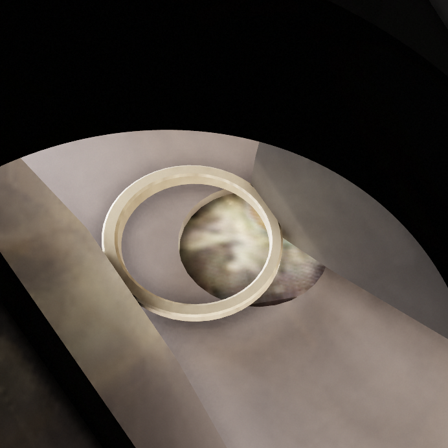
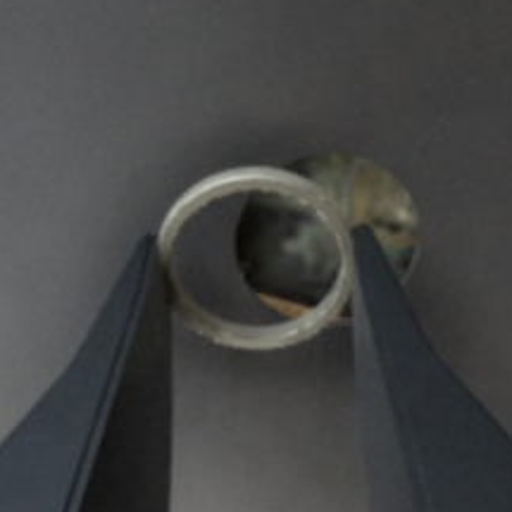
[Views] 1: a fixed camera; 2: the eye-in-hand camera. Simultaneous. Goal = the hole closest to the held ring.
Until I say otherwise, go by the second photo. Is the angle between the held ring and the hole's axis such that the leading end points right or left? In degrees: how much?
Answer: 6 degrees right

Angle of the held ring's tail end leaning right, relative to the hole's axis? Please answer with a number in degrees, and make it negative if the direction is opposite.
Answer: -6

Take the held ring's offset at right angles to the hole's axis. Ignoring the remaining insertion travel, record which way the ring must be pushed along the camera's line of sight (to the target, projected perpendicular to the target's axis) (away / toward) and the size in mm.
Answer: Away, 3 mm

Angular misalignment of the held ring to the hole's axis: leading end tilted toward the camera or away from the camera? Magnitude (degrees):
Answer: 7 degrees toward

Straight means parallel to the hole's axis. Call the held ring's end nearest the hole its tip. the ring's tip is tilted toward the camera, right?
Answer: yes

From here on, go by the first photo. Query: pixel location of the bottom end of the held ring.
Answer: (199, 244)

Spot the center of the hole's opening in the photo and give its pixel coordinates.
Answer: (257, 242)

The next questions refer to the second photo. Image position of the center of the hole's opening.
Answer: (328, 244)

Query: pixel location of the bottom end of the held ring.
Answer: (257, 257)

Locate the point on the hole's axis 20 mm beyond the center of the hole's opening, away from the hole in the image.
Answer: (347, 295)

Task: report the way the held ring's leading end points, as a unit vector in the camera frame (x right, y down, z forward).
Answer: [-0.02, -0.50, 0.87]

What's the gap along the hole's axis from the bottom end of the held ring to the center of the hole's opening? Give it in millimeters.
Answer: 7 mm

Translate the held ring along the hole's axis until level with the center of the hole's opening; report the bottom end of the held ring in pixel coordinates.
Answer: (256, 242)

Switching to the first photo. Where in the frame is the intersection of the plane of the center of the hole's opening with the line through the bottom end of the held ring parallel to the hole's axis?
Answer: (202, 262)
